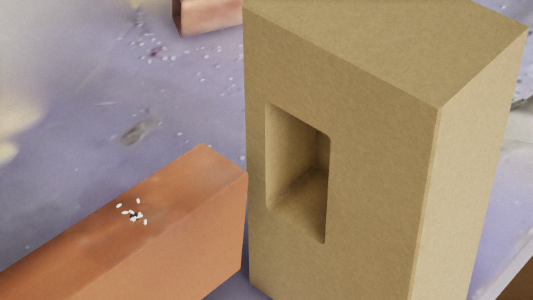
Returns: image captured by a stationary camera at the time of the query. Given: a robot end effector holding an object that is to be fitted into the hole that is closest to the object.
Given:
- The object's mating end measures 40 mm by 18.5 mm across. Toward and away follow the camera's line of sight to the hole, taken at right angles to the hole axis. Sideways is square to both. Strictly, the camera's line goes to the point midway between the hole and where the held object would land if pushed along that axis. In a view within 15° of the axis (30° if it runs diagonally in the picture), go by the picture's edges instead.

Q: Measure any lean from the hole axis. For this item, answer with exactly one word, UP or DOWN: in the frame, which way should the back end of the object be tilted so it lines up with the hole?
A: DOWN
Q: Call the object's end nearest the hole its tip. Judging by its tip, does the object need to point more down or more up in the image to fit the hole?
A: up
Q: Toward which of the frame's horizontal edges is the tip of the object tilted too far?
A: Toward the bottom edge
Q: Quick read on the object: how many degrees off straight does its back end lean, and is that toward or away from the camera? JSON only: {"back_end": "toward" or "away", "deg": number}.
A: {"back_end": "toward", "deg": 5}
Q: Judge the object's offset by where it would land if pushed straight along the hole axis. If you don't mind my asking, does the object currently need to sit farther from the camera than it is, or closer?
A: closer
